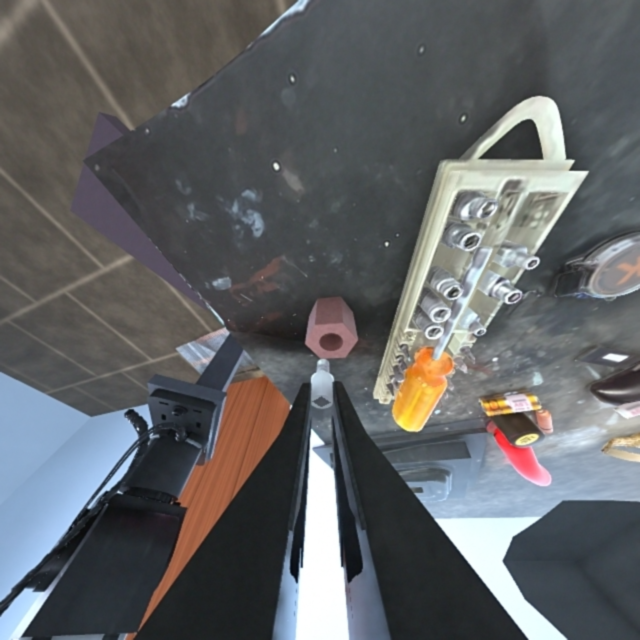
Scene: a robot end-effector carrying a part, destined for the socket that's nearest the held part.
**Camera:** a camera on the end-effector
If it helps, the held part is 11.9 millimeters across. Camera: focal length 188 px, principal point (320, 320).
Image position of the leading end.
(323, 362)
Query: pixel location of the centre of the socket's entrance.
(331, 342)
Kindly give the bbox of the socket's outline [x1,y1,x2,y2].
[319, 333, 343, 351]
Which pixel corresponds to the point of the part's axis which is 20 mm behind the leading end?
(321, 393)
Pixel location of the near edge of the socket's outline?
(331, 333)
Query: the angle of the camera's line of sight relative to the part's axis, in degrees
47 deg
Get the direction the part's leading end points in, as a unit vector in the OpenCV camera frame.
[0.05, -0.56, 0.83]
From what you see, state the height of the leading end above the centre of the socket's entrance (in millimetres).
25.2 mm
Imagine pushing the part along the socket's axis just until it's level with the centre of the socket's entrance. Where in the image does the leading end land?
(324, 335)
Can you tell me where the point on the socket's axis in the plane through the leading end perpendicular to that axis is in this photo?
(331, 370)
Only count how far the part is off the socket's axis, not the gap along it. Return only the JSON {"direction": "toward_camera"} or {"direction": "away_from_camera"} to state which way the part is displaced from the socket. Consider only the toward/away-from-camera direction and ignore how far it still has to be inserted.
{"direction": "toward_camera"}
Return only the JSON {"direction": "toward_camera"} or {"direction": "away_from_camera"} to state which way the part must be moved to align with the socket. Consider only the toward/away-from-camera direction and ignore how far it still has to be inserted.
{"direction": "away_from_camera"}
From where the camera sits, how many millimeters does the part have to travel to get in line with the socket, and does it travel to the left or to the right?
4.9 mm, to the right
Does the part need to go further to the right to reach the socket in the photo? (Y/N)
Y
